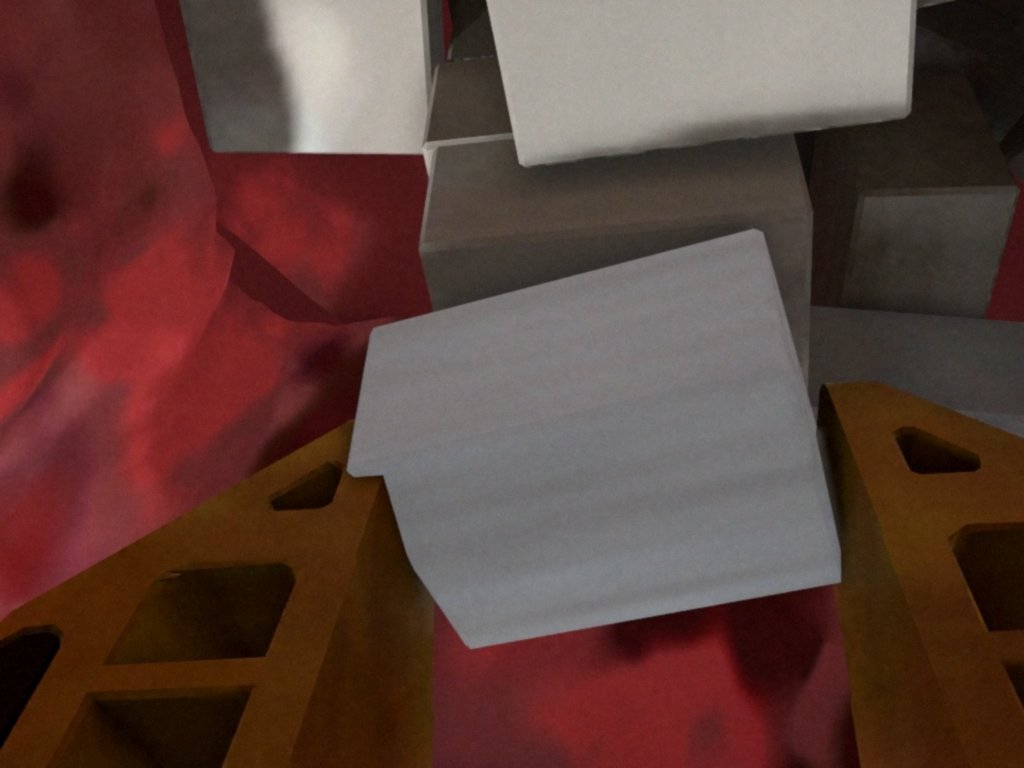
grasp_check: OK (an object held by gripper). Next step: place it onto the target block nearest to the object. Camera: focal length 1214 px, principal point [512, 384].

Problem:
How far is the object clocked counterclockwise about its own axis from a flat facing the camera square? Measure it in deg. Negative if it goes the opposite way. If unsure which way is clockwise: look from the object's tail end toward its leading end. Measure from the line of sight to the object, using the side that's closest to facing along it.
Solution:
16

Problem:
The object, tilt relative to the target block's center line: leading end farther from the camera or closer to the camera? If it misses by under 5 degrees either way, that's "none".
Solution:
none

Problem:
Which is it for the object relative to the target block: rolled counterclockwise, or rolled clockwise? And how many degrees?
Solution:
12 degrees counterclockwise

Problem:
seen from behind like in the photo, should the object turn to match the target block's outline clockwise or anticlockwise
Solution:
clockwise

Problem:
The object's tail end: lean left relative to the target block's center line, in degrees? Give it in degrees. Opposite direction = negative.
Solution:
0

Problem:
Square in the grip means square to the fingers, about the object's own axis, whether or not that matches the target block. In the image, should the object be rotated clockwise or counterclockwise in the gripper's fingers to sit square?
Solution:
clockwise

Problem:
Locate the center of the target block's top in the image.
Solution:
[623, 342]

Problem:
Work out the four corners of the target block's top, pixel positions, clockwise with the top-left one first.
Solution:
[414, 246], [816, 208], [809, 427], [464, 453]

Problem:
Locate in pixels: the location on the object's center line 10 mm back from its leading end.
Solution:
[604, 462]

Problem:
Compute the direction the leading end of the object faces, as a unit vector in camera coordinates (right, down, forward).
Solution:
[0.03, -0.70, 0.72]

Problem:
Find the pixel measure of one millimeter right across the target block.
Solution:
10.4

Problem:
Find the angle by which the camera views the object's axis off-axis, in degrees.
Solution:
44

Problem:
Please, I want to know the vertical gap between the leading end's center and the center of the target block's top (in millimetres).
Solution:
5.9

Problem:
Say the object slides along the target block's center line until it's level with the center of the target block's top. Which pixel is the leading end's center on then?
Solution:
[601, 341]
